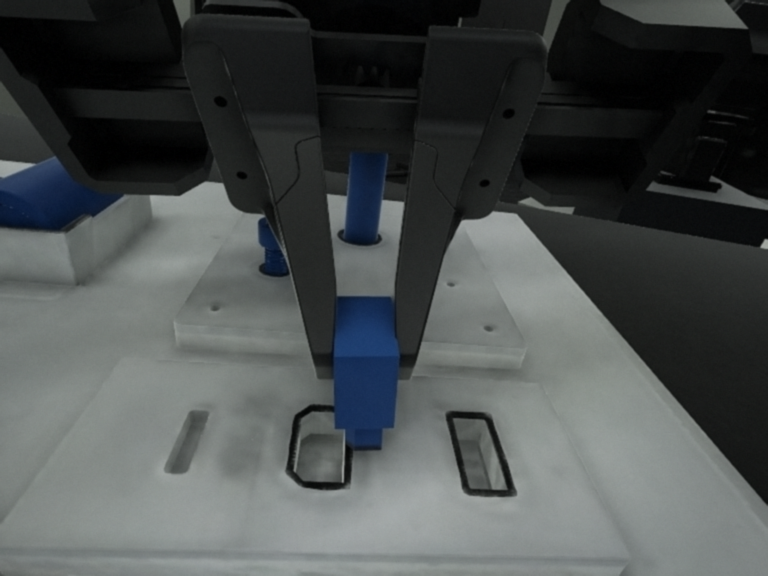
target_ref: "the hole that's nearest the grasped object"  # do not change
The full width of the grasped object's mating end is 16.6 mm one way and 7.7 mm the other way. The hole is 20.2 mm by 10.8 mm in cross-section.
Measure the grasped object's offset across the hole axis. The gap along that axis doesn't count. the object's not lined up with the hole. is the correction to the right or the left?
to the left

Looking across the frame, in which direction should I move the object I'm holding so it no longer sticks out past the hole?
To the left.

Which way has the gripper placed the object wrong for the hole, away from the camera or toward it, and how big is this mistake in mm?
Away from the camera, 2.4 mm.

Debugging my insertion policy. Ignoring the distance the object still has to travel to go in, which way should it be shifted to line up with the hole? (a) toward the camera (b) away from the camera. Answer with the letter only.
a

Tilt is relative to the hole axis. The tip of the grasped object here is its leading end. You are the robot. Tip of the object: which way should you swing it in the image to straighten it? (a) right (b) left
b

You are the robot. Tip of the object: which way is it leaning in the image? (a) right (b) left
a
